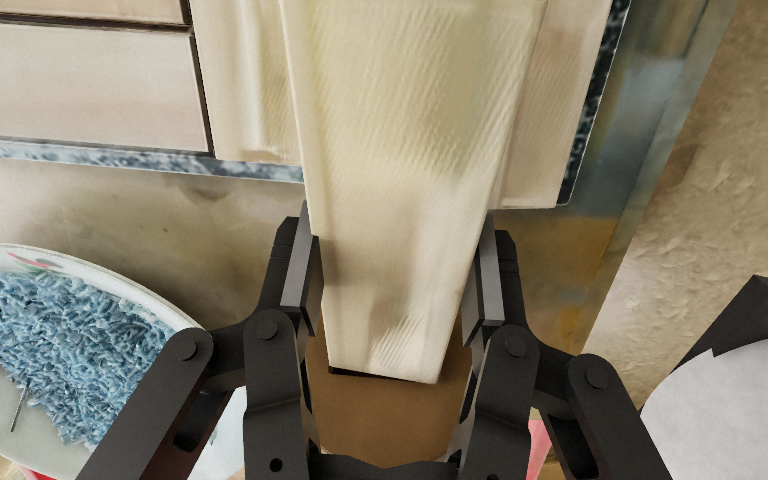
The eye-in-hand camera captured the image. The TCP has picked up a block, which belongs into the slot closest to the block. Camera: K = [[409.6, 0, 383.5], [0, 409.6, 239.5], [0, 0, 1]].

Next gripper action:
Turn the block 5° counterclockwise, as seen from its back end. Then guide it straight in.
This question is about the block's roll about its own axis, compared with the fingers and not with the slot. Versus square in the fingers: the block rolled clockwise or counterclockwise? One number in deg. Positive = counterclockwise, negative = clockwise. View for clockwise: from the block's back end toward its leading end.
-6
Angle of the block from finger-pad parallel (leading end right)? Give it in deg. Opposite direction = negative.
0
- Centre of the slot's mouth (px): (385, 361)
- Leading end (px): (384, 360)
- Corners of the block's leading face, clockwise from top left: (336, 338), (439, 355), (436, 385), (328, 366)
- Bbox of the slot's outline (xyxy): [327, 340, 441, 384]
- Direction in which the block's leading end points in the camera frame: [-0.03, 0.69, 0.73]
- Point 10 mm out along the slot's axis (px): (386, 350)
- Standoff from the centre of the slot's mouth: 0.2 mm
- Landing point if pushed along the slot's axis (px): (384, 361)
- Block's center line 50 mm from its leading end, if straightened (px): (390, 293)
